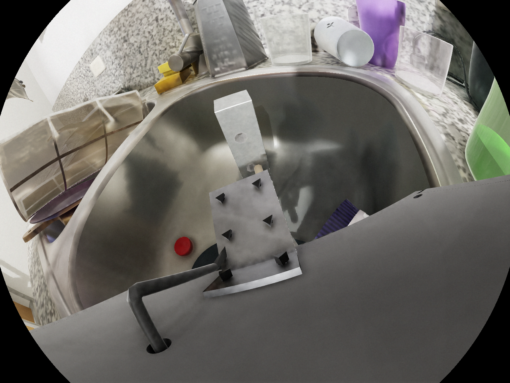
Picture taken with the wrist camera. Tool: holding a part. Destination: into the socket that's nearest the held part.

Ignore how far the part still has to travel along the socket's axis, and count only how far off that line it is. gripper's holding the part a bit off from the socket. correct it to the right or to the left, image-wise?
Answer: to the left
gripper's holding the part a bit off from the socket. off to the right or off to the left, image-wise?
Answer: to the right
